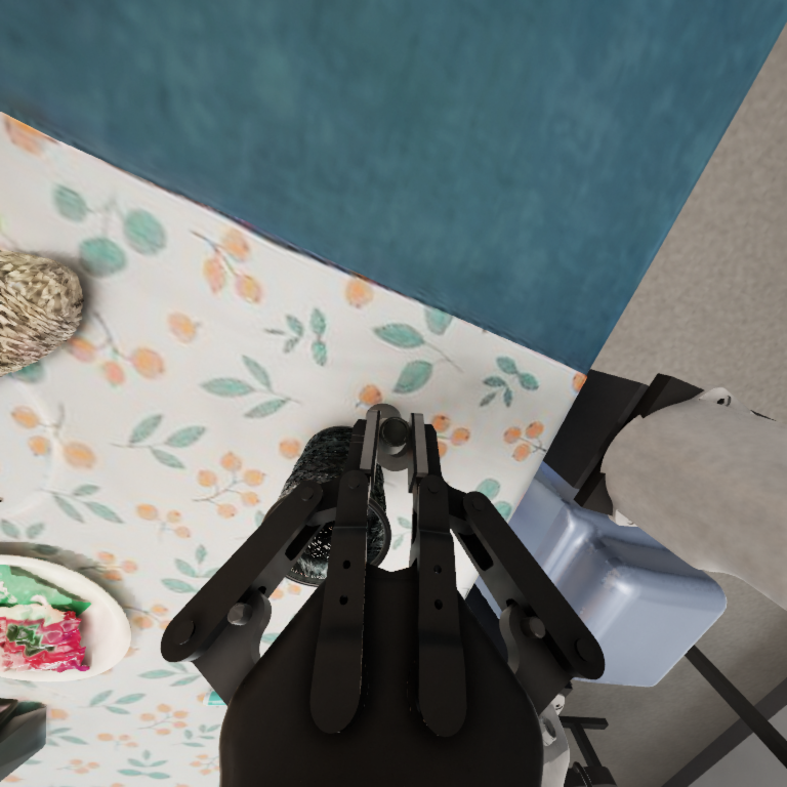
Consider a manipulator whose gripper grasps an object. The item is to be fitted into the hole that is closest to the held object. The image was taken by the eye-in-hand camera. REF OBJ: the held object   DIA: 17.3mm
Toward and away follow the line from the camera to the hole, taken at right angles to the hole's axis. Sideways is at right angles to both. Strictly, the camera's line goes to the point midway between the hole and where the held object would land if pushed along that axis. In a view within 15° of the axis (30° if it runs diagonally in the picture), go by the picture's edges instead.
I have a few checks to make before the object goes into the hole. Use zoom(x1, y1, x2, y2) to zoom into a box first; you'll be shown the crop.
zoom(330, 390, 440, 500)
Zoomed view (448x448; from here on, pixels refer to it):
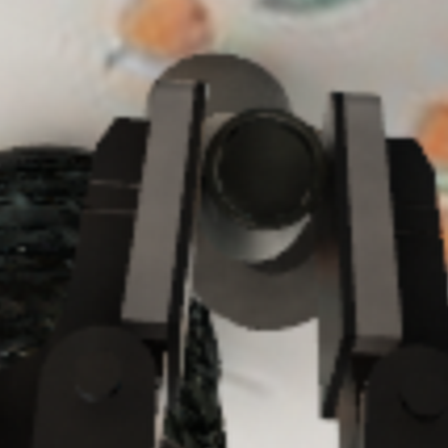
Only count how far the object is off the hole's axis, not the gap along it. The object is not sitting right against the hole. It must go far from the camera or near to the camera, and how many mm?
Far from the camera, by 11.4 mm.
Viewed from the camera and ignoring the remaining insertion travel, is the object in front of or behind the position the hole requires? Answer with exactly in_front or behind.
in_front
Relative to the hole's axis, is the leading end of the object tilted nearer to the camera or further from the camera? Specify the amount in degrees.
further, 18°
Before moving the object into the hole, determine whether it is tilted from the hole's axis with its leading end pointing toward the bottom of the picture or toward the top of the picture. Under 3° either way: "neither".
down
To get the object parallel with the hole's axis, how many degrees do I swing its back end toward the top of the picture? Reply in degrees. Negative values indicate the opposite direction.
-8
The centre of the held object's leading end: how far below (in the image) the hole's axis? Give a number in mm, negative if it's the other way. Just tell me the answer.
-1.0
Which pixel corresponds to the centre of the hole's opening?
(275, 224)
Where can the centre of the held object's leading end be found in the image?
(250, 207)
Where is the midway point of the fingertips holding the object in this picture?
(262, 167)
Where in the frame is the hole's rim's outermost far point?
(318, 241)
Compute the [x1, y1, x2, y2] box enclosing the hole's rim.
[228, 174, 322, 274]
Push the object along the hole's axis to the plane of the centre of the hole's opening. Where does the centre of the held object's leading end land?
(222, 196)
